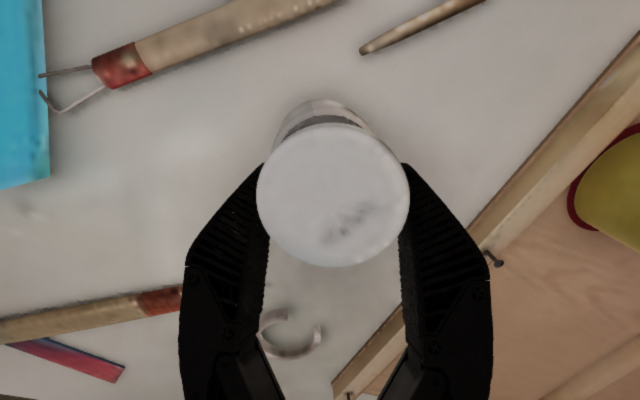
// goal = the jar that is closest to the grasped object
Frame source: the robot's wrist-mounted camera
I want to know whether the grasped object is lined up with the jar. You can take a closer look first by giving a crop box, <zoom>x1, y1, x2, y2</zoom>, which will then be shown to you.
<zoom>230, 0, 490, 260</zoom>
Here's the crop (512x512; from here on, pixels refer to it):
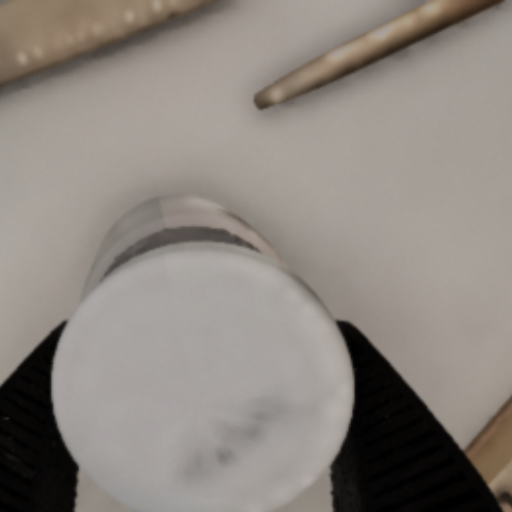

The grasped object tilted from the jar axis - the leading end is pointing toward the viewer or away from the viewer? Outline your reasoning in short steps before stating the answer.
If it were straight, the grasped object would be seen about 27° from end-on
It's seen about 23° from end-on
Its tail end leans 27 - 23 = 4° toward the viewer, so its leading end points away from the viewer
Final answer: Away

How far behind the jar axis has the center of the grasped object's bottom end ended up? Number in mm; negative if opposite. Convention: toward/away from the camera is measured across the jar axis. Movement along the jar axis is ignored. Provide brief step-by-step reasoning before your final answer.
Leading end at (201, 385), jar at (193, 341)
Gap along the axis ≈ 20.1 mm
Pushed straight on, it lands at (192, 350)
Its miss has a component of 8.0 px away from the viewer
Scale that way ≈ 3.77 px/mm
Offset = 8.0 / 3.77 = 2.1 mm
Final answer: +2.1

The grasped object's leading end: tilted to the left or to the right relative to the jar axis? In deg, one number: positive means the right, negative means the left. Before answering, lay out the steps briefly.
Leading end at (201, 385)
10 mm back along its center line: (198, 405)
If it were straight, that would be at (206, 407)
The difference has a component of 6.7 px to the left
At about 5.13 px/mm, that's 6.7 / 5.13 = 1.3 mm
Its tail end leans asin(1.3 / 10) = 7° that way, so its leading end points to the right
Final answer: +7
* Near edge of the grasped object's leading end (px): (169, 244)
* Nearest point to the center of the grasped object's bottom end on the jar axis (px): (201, 376)
